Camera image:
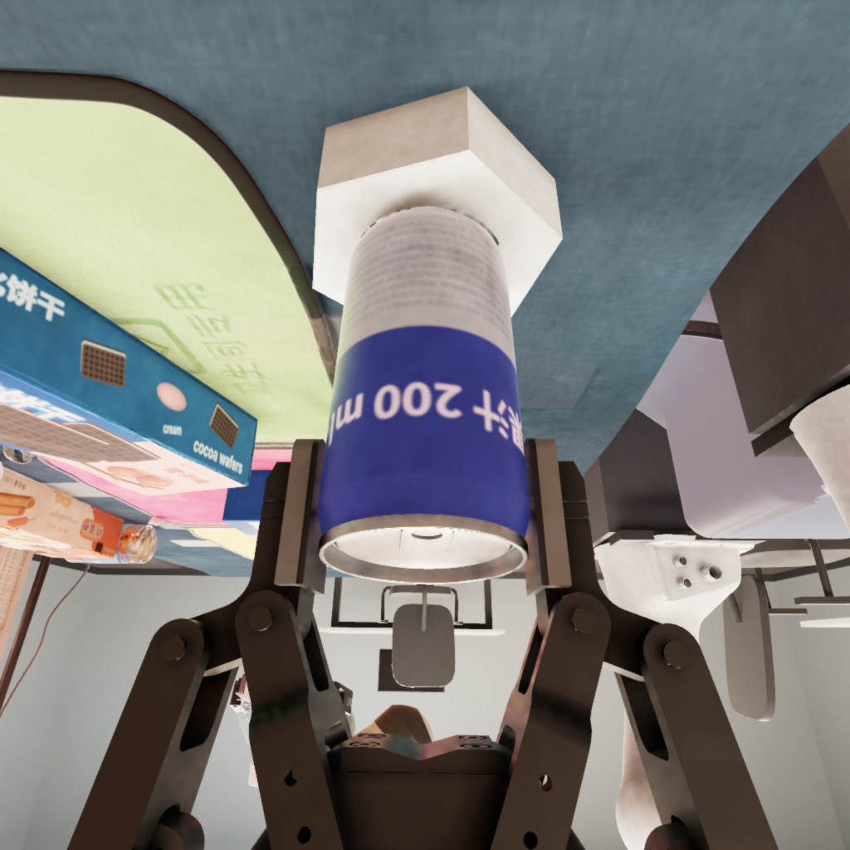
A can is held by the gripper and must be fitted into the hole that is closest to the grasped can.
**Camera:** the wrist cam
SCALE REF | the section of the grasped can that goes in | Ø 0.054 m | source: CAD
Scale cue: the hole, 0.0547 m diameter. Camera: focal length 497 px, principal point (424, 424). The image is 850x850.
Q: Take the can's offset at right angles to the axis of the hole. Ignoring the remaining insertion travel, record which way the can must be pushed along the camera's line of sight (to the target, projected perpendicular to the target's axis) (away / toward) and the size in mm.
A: Away, 7.4 mm
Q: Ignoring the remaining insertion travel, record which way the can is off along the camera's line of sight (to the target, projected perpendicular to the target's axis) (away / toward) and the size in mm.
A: Toward, 7.4 mm
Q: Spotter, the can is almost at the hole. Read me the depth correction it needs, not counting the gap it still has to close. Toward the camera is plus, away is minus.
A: -7.4 mm
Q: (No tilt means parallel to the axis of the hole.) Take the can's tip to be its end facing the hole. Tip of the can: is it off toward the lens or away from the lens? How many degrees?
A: Away from the lens, 6°
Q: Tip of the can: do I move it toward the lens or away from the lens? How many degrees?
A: Toward the lens, 6°
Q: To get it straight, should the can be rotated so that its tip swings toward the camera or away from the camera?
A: Toward the camera
